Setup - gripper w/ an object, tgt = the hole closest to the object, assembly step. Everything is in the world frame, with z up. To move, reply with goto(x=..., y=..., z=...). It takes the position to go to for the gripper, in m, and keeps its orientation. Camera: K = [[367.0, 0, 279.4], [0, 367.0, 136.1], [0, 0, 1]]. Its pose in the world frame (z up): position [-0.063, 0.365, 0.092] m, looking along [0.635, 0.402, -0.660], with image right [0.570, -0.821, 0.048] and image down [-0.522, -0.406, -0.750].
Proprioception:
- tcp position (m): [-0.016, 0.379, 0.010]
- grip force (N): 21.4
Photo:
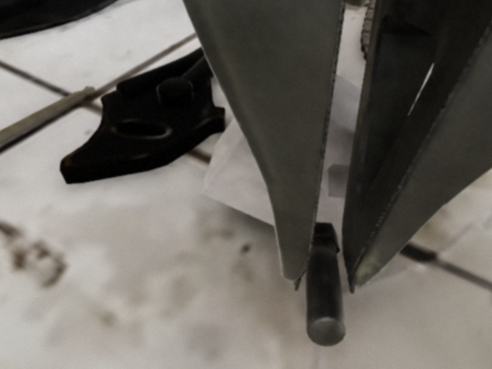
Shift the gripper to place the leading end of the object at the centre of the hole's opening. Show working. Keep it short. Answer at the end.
Now at [-0.016, 0.379, 0.010]
Move by [0.018, 0.002, 0.004]
x: -0.016 + 0.018 = 0.002
y: 0.379 + 0.002 = 0.381
z: 0.010 + 0.004 = 0.014
=> goto(x=0.002, y=0.381, z=0.014)
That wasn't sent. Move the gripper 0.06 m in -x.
goto(x=-0.076, y=0.379, z=0.010)
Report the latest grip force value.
21.4 N
